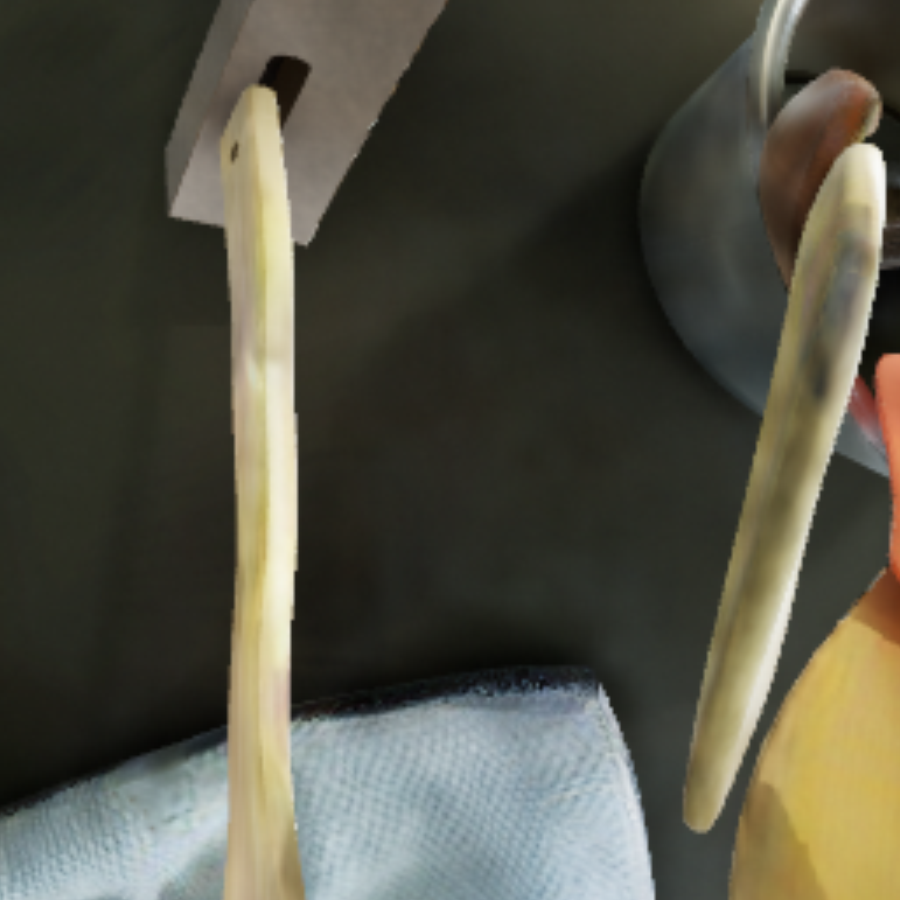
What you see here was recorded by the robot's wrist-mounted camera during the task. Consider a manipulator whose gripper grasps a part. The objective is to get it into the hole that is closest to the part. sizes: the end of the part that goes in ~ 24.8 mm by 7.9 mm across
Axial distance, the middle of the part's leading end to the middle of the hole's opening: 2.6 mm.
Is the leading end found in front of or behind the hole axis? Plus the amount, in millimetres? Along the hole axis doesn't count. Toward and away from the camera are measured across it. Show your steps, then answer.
Leading end at (247, 113), hole at (275, 96)
Gap along the axis ≈ 2.6 mm
Pushed straight in, it lands at (246, 109)
Its miss has a component of 10.3 px away from the viewer
Scale that way ≈ 3.06 px/mm
Offset = 10.3 / 3.06 = 3.4 mm
Answer: behind, 3.4 mm
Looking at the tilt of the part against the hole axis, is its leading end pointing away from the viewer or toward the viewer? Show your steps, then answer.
If it were straight, the part would be seen about 31° from end-on
It's seen about 40° from end-on
Its rear end leans 40 - 31 = 9° away from the viewer, so its leading end points toward the viewer
Answer: toward
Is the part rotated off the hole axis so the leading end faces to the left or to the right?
right
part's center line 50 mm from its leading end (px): (253, 244)
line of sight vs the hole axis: 30 deg
